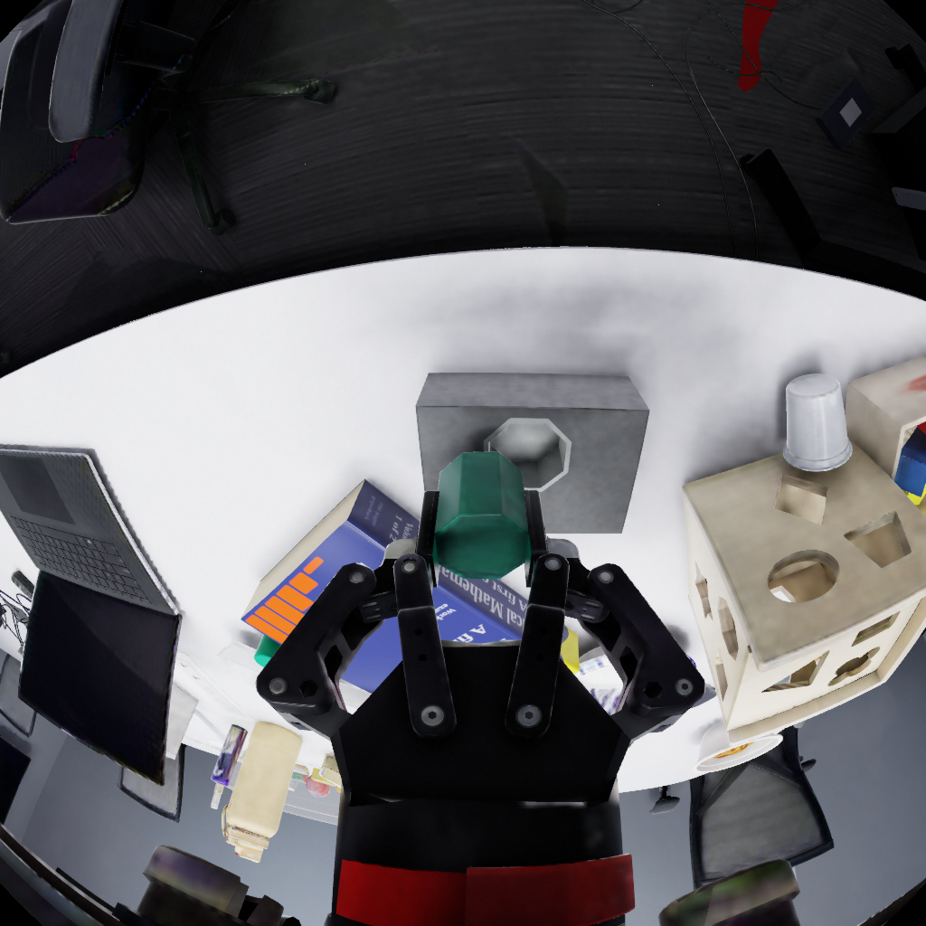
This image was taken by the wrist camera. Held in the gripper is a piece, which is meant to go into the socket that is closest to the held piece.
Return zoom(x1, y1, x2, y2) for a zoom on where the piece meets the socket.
zoom(320, 370, 640, 690)
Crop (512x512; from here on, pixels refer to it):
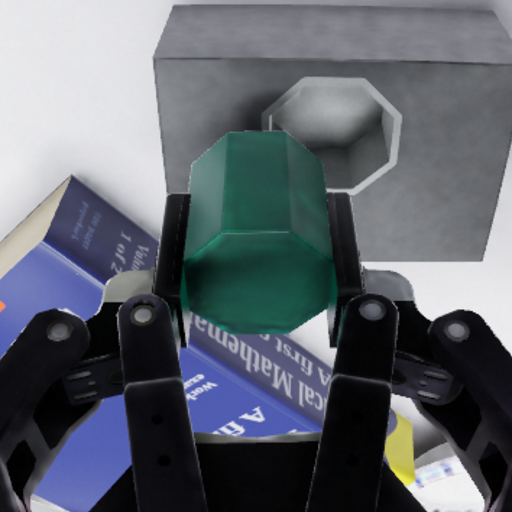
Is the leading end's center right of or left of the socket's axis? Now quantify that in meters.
0.022 m left
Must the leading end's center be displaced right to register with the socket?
Yes
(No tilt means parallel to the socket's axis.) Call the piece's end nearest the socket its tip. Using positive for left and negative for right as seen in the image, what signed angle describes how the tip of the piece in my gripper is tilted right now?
3°
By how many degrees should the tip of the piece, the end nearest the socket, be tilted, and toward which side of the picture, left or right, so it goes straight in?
3° to the right
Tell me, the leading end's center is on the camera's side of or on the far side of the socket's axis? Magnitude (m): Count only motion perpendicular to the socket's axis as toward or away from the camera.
0.000 m
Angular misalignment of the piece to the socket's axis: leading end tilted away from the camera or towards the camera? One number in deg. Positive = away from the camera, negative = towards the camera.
-2
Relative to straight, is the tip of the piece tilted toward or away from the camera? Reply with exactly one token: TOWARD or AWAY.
TOWARD
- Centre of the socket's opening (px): (331, 139)
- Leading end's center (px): (257, 183)
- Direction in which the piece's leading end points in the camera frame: [0.02, -0.59, 0.80]
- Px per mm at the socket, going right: 3.2
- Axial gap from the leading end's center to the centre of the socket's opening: 0.023 m
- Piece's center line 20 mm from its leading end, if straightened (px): (253, 229)
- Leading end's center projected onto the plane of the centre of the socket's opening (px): (260, 139)
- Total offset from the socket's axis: 0.022 m
